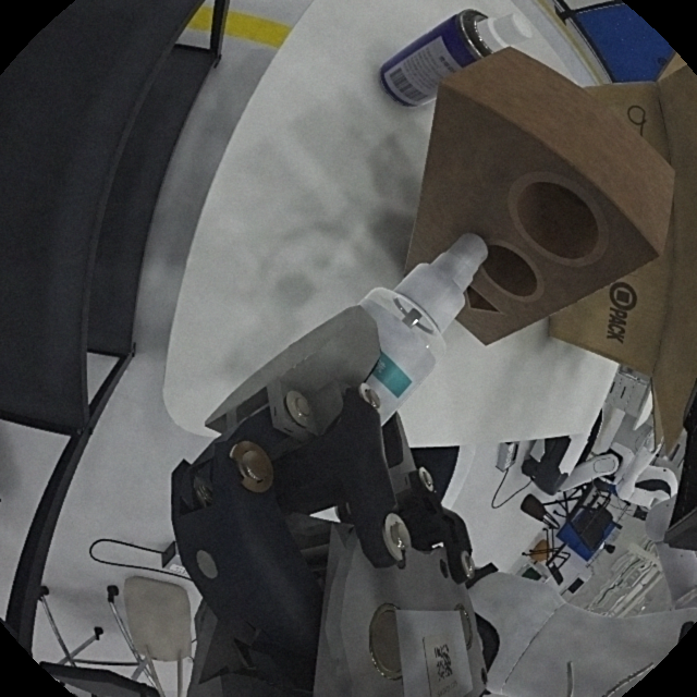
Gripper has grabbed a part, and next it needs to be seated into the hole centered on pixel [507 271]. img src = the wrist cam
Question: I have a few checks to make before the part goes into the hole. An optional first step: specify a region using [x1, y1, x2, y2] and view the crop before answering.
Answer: [320, 130, 570, 380]
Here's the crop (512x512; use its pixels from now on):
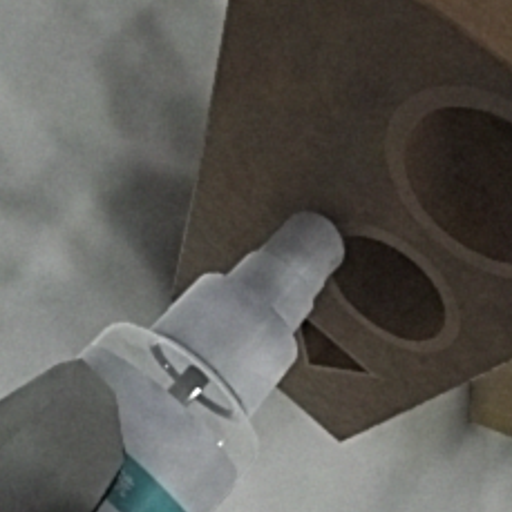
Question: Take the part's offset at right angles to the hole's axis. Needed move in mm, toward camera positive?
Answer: -4.0 mm
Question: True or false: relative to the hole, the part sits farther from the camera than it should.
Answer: False
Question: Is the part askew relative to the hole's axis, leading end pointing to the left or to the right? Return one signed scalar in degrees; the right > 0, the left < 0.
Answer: +1
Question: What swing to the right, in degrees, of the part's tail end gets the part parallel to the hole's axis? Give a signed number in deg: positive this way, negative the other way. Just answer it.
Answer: +1
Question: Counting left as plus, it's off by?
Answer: 19.1 mm
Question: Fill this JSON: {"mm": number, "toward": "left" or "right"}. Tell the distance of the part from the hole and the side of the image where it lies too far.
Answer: {"mm": 19.1, "toward": "left"}
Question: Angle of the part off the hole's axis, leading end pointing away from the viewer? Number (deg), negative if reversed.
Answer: 0
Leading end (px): (319, 235)
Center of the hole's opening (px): (385, 290)
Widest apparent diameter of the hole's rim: 139 px
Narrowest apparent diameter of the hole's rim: 74 px
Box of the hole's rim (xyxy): [328, 236, 445, 341]
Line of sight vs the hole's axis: 57 deg
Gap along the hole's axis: 2.3 mm
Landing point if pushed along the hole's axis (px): (325, 229)
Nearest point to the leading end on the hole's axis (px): (380, 297)
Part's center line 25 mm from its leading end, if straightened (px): (255, 311)
